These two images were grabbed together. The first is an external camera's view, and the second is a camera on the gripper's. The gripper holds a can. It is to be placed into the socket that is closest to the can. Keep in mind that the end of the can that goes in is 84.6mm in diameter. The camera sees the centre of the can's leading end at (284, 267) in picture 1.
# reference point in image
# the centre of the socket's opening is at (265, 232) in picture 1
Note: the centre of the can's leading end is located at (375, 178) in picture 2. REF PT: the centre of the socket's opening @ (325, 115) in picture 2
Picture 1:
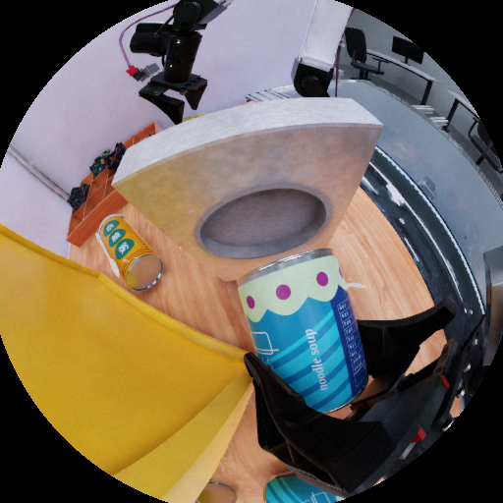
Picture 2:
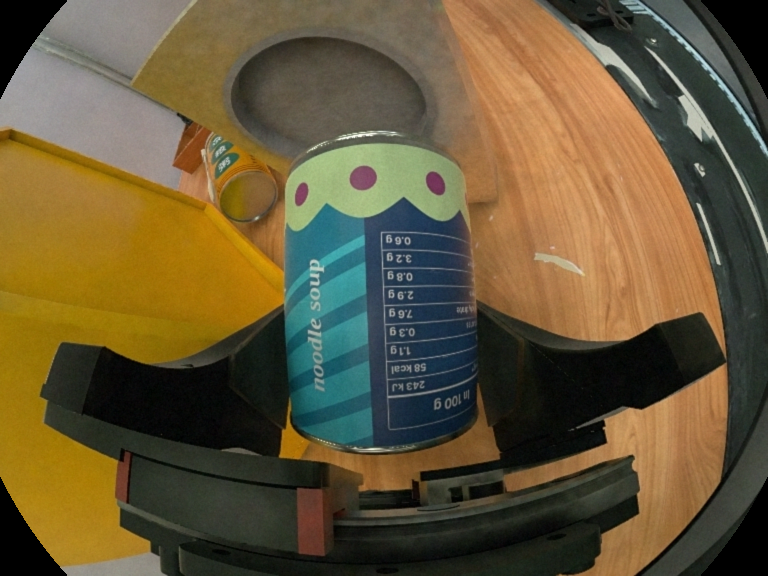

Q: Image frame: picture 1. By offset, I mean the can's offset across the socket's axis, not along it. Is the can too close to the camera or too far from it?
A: Too far

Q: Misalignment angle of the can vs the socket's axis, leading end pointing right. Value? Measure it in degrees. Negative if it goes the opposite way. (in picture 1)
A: -4.3

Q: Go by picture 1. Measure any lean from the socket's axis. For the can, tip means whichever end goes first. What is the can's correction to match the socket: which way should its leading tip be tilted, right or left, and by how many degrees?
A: Right, 4.3 degrees

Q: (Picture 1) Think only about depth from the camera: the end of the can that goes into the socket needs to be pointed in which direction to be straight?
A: Away from the camera
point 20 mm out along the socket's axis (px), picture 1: (271, 258)
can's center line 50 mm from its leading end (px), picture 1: (302, 324)
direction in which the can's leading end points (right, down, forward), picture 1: [-0.27, -0.92, 0.28]
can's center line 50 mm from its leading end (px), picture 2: (378, 280)
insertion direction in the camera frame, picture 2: [0.09, -0.99, 0.14]
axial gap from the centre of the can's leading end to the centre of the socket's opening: 18.8 mm
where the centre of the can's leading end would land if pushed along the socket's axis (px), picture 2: (378, 147)
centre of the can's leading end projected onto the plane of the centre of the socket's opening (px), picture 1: (279, 247)
